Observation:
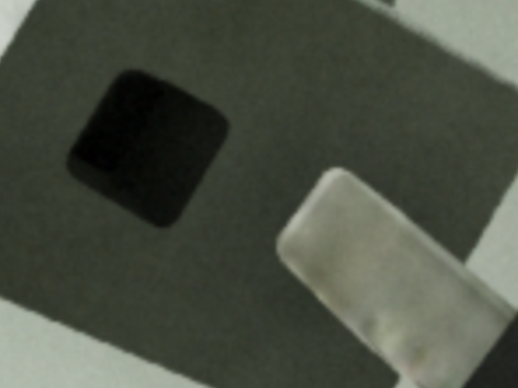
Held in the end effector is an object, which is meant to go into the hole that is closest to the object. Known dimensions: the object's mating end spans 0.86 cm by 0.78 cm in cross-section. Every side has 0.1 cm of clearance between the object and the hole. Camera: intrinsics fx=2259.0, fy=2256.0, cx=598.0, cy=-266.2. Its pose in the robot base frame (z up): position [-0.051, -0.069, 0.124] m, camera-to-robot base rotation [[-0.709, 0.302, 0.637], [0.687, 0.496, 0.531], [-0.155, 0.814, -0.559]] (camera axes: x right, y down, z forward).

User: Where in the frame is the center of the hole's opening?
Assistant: (148, 148)
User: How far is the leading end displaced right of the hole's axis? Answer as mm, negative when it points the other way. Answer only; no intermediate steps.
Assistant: 6.6
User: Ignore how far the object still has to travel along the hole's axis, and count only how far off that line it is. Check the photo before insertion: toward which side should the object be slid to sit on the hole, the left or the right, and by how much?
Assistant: The left, 6.6 mm
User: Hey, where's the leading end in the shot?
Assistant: (313, 213)
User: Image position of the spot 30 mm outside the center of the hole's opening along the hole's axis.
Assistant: (317, 304)
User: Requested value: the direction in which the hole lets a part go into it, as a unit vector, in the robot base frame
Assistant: [0.85, 0.00, -0.53]
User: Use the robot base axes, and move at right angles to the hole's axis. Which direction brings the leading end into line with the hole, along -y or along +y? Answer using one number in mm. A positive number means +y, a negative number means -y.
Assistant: -5.9
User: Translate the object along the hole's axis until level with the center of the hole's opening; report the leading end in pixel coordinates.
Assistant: (231, 144)
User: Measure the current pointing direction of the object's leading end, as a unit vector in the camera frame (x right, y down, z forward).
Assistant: [-0.51, -0.17, 0.85]
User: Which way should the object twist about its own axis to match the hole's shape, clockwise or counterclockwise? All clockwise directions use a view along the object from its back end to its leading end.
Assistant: Counterclockwise
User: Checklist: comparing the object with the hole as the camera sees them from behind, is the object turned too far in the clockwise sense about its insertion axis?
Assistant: Yes
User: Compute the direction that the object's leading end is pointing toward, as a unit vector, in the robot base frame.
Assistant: [0.85, 0.02, -0.53]
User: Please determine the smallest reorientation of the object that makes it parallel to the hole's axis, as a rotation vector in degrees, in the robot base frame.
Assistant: [-1, 0, -1]
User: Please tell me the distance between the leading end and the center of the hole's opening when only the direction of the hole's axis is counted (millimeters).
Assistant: 14.8 mm
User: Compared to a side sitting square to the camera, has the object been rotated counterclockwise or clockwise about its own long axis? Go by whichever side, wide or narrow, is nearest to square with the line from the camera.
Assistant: Counterclockwise
